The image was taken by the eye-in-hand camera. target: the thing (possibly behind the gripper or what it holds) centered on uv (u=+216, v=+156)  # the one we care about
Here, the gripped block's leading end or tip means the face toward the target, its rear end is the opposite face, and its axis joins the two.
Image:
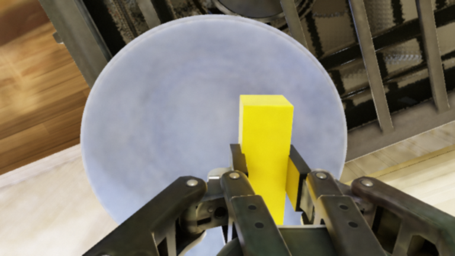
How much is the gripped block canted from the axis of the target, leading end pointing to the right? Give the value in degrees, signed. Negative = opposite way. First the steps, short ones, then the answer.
Leading end at (258, 156)
20 mm back along its center line: (262, 170)
If it were straight, that would be at (263, 170)
The difference has a component of 0.7 px to the left
At about 1.73 px/mm, that's 0.7 / 1.73 = 0.4 mm
Its rear end leans asin(0.4 / 20) = 1° that way, so its leading end points to the right
Answer: 1

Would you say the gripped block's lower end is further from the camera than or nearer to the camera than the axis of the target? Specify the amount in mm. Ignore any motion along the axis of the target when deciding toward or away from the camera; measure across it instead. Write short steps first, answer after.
Leading end at (258, 156), target at (216, 156)
Gap along the axis ≈ 0.8 mm
Pushed straight in, it lands at (257, 156)
Its miss has a component of 7.5 px further from the camera
Scale that way ≈ 1.42 px/mm
Offset = 7.5 / 1.42 = 5.3 mm
Answer: 5.3 mm further
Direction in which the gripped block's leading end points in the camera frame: [-0.03, -0.32, 0.95]
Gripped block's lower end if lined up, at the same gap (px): (216, 156)
